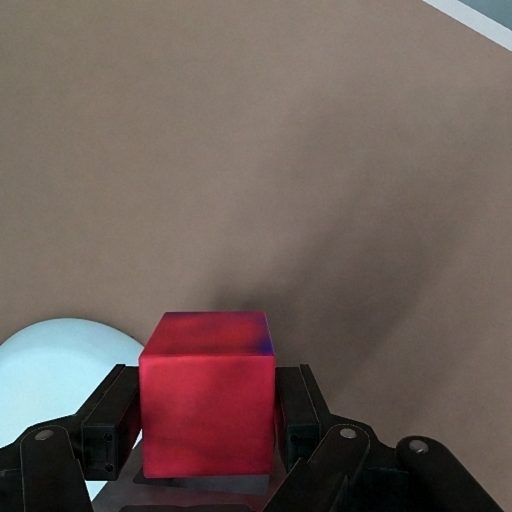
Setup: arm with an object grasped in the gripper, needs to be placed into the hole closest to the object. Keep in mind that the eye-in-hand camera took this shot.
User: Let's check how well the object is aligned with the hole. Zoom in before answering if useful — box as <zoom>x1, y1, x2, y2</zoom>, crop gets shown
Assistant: <zoom>60, 202, 370, 512</zoom>
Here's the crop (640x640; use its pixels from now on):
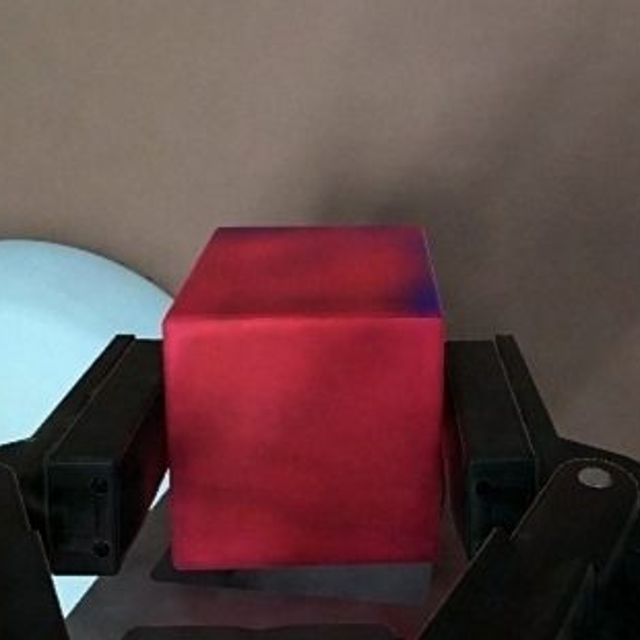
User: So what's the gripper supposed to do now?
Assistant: Swing the object's back end 4° away from the camera, pivoting on its leading end. Twist it 12° clockwise, as seen from its back end. Then push it straight in.
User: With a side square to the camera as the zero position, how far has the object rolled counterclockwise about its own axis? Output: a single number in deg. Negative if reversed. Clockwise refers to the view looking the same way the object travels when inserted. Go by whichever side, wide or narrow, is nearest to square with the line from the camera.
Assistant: -4
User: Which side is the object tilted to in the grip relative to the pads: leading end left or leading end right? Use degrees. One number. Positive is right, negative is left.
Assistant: 0
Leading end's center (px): (315, 483)
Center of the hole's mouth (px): (320, 504)
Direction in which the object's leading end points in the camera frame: [-0.01, 0.98, 0.17]
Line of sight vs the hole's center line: 58°
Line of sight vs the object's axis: 55°
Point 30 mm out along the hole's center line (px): (315, 370)
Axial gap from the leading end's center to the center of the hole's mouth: 4.9 mm
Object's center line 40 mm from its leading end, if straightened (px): (308, 302)
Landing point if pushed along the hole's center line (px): (316, 504)
